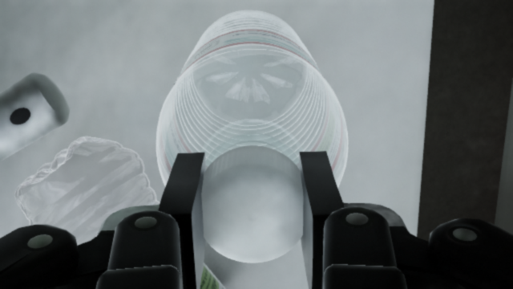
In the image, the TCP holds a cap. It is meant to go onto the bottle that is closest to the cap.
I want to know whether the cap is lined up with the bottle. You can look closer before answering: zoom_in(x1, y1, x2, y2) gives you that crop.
zoom_in(140, 70, 350, 280)
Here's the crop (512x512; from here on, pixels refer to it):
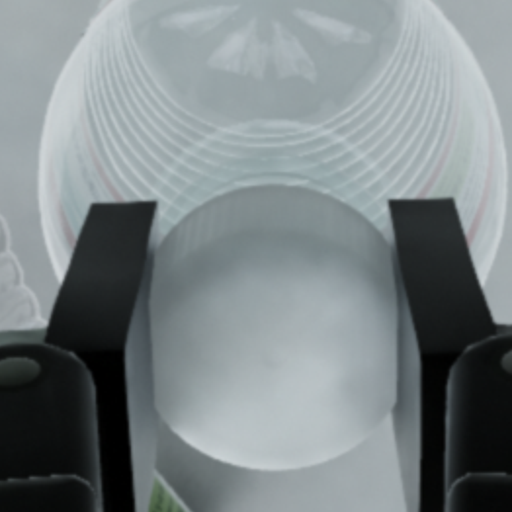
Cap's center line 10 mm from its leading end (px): (274, 351)
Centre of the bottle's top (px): (274, 280)
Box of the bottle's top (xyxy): [145, 157, 403, 397]

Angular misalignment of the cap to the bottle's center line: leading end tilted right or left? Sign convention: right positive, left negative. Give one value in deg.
1.3
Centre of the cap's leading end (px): (274, 305)
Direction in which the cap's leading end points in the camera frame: [0.00, -0.37, 0.93]

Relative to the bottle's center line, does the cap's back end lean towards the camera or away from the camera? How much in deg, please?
4.5° away

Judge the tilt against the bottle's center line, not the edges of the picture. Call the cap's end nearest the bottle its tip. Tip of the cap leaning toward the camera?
Yes
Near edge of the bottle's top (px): (269, 155)
